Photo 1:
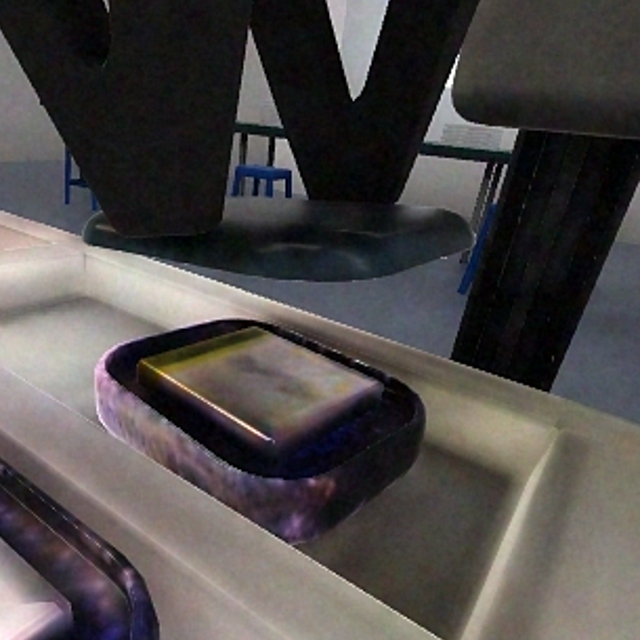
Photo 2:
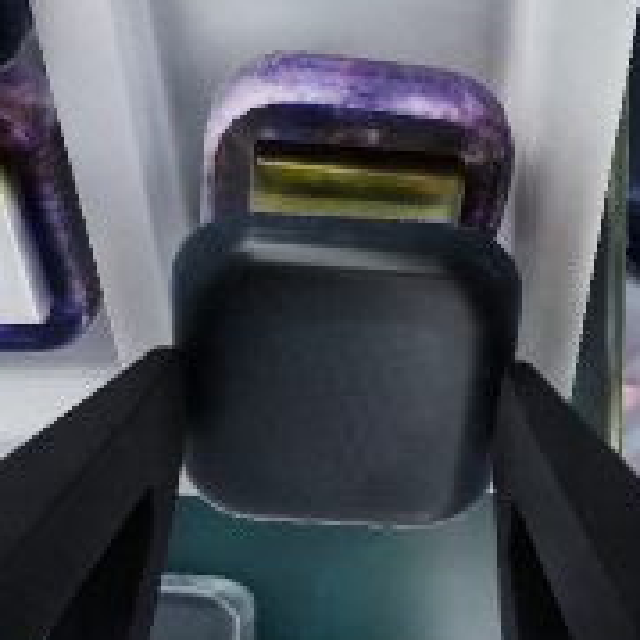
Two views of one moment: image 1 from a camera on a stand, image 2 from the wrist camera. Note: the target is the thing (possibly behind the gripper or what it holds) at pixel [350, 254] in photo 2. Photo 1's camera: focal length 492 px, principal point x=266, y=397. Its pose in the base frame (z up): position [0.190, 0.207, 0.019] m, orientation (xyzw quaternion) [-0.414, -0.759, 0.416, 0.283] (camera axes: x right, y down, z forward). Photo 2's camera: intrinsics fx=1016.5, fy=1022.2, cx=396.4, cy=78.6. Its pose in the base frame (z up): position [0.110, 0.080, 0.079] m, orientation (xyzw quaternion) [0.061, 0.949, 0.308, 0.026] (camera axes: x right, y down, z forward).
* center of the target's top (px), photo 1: x=261, y=368
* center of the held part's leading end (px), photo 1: x=274, y=240
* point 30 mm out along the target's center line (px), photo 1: x=280, y=152
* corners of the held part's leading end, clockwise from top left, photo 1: x=52, y=239, x=245, y=216, x=498, y=240, x=340, y=294
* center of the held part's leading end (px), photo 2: x=342, y=377
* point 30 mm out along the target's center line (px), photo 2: x=336, y=460
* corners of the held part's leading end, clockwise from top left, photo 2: x=163, y=205, x=536, y=225, x=489, y=518, x=183, y=503
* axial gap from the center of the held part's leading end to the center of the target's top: 19.4 mm
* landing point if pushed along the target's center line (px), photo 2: x=351, y=254
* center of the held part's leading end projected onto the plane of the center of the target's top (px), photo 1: x=262, y=368

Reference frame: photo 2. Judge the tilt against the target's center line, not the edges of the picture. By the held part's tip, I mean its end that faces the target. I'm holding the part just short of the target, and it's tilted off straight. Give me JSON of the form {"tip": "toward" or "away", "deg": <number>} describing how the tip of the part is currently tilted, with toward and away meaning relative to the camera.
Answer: {"tip": "away", "deg": 6}

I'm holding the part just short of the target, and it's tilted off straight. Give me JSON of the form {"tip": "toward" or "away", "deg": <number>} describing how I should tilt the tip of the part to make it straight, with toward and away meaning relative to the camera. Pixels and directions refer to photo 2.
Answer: {"tip": "toward", "deg": 6}

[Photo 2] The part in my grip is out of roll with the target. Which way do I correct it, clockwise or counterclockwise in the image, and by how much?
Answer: Clockwise, by 3°.

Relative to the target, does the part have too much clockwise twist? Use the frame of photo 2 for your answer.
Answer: No.

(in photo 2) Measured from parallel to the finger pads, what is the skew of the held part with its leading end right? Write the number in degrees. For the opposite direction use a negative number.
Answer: 0

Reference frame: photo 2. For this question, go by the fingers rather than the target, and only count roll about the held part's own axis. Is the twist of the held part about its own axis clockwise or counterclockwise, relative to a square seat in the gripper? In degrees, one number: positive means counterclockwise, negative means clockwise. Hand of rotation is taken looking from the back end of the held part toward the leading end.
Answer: -1

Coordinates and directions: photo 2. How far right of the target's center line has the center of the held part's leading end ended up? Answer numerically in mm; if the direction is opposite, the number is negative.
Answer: 0.1

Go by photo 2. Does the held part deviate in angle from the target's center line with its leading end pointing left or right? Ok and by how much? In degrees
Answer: 0°

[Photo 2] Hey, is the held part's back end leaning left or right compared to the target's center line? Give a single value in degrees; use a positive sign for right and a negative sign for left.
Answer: 0

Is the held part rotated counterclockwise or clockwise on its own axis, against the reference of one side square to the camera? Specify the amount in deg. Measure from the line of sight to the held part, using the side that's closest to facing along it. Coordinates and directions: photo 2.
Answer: counterclockwise, 1°
